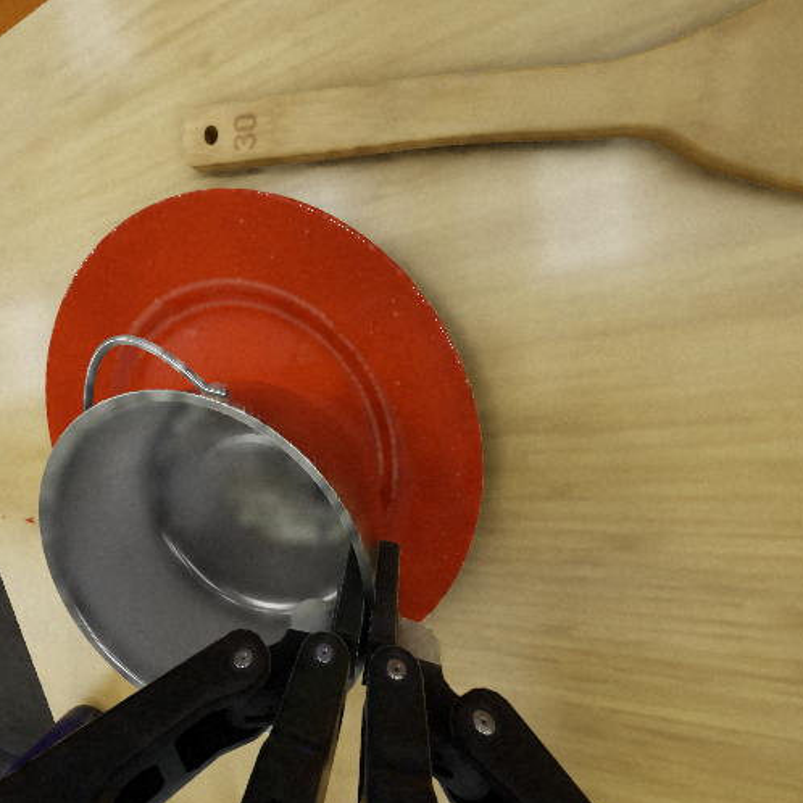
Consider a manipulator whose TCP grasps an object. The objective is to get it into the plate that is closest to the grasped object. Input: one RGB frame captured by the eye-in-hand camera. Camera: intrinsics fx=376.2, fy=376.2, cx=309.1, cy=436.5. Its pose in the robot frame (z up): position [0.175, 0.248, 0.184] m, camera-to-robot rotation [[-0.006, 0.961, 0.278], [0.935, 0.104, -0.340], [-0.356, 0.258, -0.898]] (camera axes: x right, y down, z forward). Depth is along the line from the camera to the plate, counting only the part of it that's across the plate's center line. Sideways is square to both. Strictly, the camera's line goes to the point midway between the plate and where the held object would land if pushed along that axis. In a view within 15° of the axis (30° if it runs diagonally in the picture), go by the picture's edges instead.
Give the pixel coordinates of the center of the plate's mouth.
[218, 463]

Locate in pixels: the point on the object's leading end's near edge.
[352, 443]

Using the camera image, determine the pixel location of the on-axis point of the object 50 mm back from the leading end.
[194, 568]

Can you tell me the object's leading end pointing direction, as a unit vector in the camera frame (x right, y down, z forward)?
[0.29, -0.26, 0.92]

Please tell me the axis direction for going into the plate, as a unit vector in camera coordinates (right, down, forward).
[0.36, -0.26, 0.90]

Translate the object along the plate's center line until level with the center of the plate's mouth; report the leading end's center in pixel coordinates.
[279, 485]

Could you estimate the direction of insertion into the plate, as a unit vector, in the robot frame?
[0.00, 0.00, -1.00]

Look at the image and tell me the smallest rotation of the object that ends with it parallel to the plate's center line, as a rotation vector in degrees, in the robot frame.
[4, 0, 0]

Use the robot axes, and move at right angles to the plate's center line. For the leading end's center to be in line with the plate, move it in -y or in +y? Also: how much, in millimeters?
-y, 35.9 mm

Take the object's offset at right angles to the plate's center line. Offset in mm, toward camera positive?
24.2 mm

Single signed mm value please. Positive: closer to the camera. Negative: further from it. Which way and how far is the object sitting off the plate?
24.2

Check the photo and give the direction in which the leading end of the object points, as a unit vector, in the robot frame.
[0.00, -0.06, -1.00]

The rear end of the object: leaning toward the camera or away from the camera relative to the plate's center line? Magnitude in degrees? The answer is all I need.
toward, 3°

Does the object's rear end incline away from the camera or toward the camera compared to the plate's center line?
toward

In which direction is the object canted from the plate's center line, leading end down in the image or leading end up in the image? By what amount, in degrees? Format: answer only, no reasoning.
up, 2°

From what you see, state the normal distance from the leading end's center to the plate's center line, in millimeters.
36.5 mm
